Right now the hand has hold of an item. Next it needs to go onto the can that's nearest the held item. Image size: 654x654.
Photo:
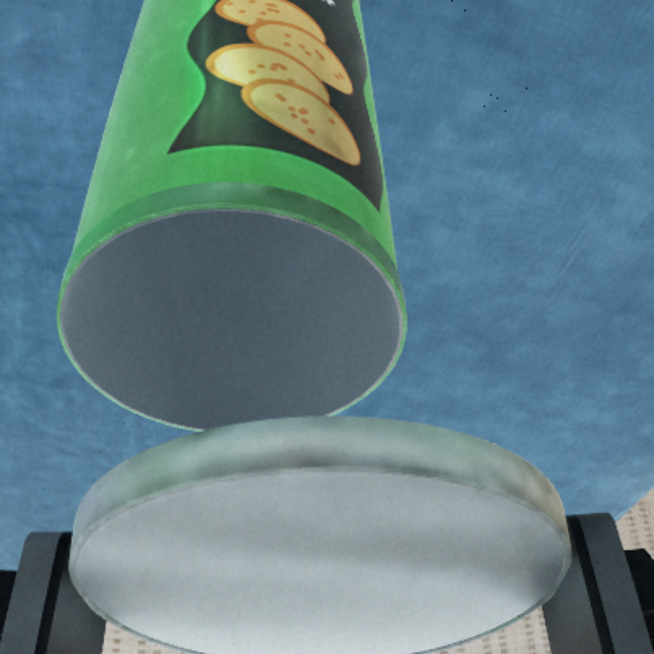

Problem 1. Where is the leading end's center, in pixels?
(320, 552)

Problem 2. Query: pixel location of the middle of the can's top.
(230, 338)

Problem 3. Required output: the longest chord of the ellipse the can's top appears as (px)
353 px

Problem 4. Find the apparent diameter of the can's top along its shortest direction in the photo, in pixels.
229 px

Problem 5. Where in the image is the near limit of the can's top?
(225, 203)

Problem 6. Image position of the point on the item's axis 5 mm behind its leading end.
(321, 584)

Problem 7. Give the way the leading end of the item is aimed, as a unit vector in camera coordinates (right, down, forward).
[-0.04, -0.80, 0.60]

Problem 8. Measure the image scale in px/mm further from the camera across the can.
3.3

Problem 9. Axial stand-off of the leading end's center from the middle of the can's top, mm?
50.7 mm

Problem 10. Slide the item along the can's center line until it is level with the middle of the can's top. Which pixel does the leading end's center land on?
(310, 290)

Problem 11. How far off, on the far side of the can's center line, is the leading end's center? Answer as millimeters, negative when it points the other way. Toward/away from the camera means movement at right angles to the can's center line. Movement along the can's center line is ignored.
-13.8

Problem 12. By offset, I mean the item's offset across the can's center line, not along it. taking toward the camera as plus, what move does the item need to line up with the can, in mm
-13.8 mm
